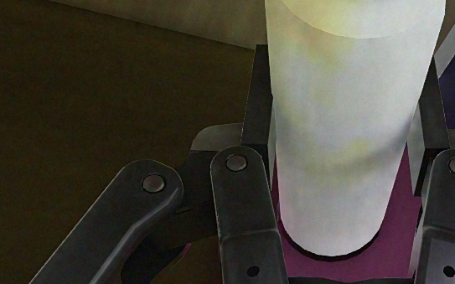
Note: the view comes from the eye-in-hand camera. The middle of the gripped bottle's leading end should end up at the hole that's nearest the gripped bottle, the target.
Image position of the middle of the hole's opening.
(331, 208)
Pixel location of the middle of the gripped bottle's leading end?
(332, 204)
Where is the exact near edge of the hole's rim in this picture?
(322, 262)
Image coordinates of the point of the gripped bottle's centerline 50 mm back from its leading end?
(340, 145)
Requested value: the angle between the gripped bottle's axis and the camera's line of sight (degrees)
22°
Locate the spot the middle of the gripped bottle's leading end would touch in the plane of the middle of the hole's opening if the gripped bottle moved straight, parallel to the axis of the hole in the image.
(332, 206)
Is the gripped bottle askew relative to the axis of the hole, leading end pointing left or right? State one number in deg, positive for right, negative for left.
1
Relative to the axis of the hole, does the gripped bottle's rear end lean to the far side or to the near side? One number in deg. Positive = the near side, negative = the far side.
-1
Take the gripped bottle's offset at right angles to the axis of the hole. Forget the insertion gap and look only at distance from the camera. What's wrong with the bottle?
Too far from the camera.
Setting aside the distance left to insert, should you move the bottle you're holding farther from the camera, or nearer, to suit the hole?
Nearer
